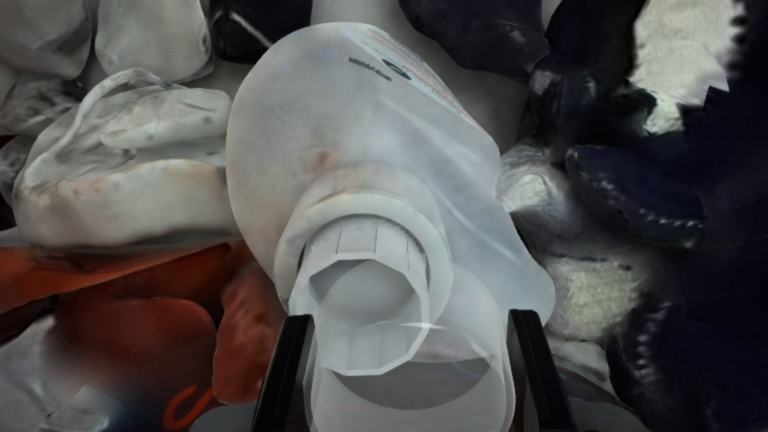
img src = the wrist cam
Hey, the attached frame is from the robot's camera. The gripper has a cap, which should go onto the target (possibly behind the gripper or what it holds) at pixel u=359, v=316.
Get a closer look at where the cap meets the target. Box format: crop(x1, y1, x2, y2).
crop(210, 52, 590, 432)
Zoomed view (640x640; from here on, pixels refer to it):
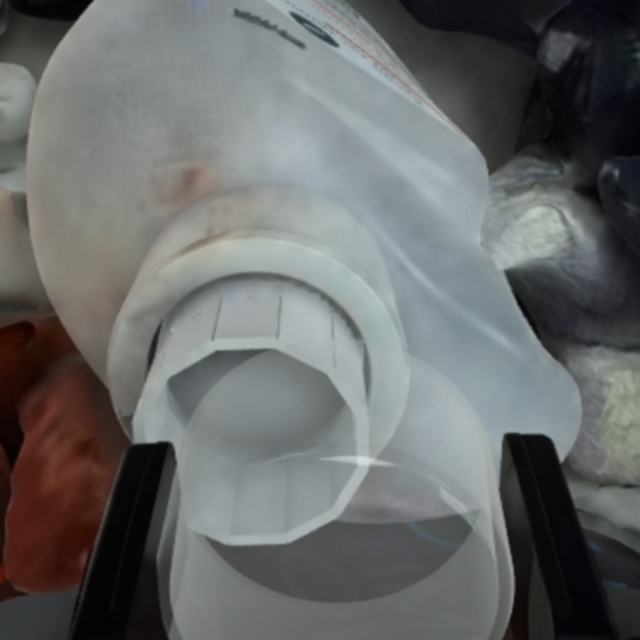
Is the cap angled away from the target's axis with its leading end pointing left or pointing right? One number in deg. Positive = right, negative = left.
1
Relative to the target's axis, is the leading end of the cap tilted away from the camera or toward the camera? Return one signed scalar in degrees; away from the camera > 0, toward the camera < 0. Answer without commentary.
-2
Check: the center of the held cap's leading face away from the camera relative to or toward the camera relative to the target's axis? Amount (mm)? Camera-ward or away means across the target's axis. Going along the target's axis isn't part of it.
Toward, 6 mm
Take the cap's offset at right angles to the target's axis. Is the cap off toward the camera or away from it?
toward
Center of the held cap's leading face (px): (334,480)
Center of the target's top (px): (252,446)
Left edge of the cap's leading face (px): (176,473)
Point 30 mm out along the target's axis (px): (240,556)
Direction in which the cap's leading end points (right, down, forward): [0.04, -0.38, 0.93]
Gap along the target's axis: 19 mm
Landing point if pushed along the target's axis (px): (331,416)
